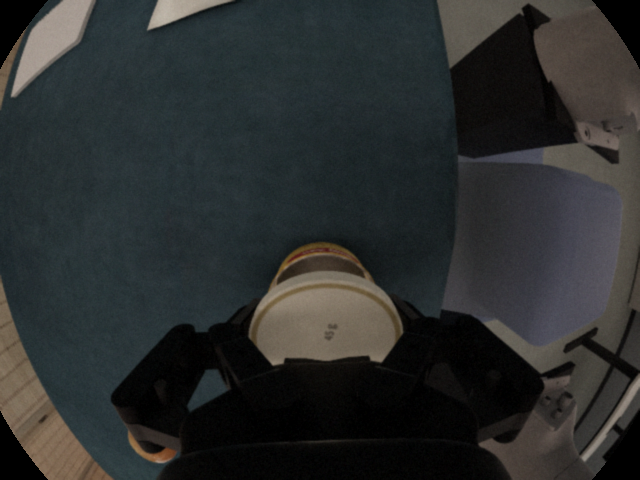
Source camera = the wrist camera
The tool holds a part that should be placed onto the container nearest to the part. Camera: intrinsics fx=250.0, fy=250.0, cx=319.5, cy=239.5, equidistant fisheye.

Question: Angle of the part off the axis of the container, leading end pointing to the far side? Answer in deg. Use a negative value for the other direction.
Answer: -8
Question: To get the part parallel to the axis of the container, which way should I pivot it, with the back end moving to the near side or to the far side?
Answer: Near side
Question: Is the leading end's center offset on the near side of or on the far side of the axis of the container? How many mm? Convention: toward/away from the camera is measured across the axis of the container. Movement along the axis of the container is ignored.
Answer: Far side, 0.3 mm
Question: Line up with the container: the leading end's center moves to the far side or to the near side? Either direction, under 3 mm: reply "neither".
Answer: neither
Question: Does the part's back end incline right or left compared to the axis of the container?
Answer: Left
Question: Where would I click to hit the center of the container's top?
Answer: (323, 307)
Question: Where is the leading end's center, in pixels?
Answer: (325, 336)
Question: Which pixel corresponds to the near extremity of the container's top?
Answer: (318, 252)
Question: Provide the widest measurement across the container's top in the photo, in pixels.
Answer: 113 px
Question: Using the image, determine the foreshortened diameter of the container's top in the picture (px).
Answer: 100 px
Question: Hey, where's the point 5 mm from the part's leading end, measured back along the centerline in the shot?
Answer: (326, 343)
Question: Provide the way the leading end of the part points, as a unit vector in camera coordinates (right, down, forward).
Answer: [-0.01, -0.32, 0.95]
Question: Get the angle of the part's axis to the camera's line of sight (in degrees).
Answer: 41°
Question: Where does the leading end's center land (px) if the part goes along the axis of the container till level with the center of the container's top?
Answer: (323, 308)
